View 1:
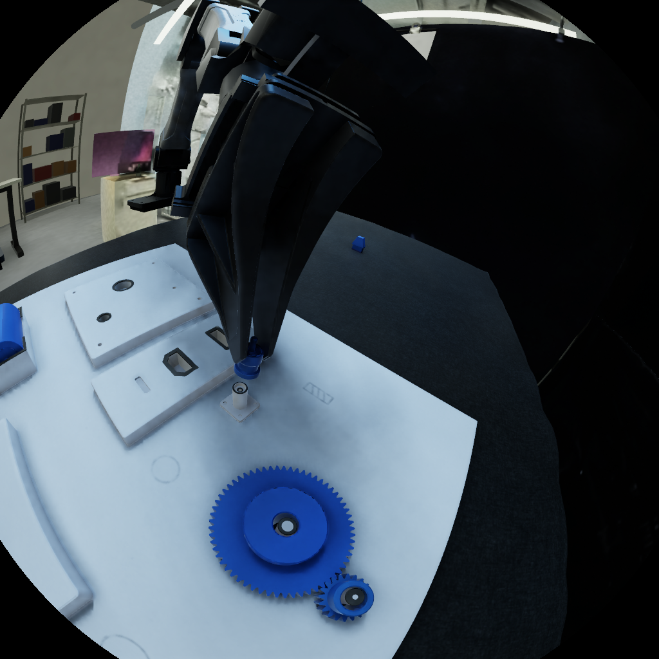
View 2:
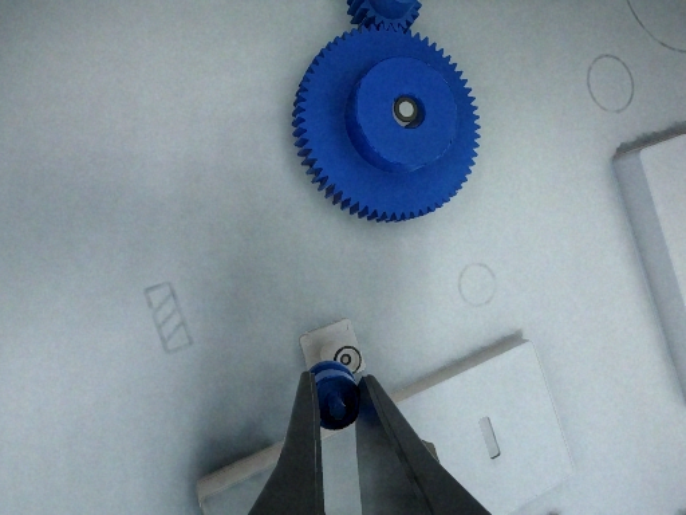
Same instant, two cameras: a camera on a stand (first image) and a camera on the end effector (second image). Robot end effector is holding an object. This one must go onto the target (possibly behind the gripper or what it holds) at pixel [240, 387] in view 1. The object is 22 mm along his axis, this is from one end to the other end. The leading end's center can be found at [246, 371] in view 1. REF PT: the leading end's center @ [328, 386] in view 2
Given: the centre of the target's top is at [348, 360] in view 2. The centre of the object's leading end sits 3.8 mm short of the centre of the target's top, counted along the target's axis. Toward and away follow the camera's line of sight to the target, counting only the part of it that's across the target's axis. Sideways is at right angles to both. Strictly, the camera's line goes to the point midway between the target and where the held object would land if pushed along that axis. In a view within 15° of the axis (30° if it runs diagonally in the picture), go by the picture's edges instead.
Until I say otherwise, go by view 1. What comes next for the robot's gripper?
Tilt the object's back end 7° left and 7° toward the camera, pivoting on its leading end. Shift the object 3 mm left and 9 mm toward the camera. Then guide it straight on.
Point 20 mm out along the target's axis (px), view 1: [240, 360]
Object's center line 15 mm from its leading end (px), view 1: [251, 349]
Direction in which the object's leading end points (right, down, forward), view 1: [-0.34, 0.84, 0.43]
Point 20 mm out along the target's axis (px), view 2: [373, 372]
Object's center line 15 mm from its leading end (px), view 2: [335, 402]
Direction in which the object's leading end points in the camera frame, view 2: [-0.13, 0.00, 0.99]
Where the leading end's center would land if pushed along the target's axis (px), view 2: [325, 384]
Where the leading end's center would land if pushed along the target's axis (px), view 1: [246, 375]
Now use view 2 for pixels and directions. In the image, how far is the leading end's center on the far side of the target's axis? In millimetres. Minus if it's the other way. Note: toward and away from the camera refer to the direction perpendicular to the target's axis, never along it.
-3
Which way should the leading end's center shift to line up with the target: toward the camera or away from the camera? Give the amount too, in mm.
3 mm away
